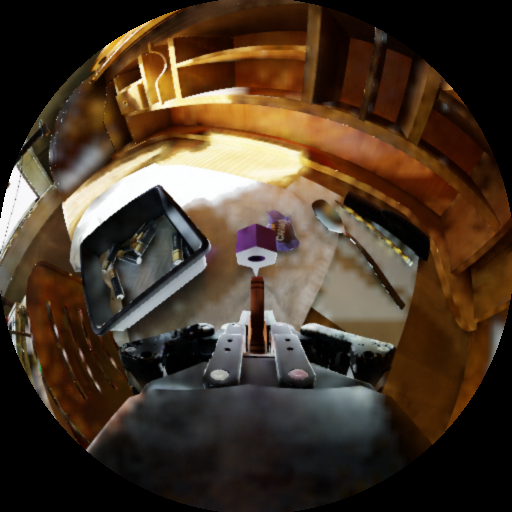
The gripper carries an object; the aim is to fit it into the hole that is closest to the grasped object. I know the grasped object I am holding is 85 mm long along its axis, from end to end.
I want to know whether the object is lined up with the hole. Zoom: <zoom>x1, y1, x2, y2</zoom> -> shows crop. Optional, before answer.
<zoom>220, 230, 320, 330</zoom>
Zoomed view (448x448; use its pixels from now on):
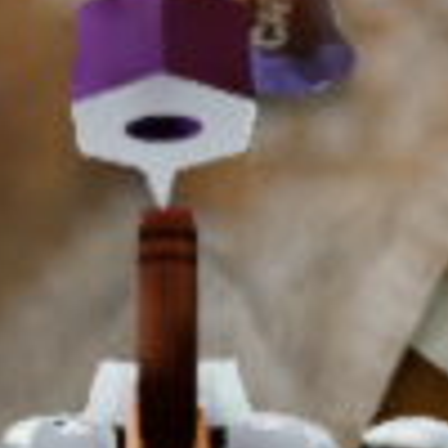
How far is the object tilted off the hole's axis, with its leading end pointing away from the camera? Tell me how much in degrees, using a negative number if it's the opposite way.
-4
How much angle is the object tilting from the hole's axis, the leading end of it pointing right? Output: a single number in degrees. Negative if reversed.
1
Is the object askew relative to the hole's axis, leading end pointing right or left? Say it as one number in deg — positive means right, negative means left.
1
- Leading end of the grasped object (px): (167, 212)
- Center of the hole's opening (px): (163, 128)
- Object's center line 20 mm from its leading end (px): (167, 304)
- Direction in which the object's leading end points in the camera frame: [0.00, -0.89, 0.46]
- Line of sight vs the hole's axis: 60°
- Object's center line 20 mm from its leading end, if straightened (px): (169, 302)
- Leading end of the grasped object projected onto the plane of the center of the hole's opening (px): (165, 134)
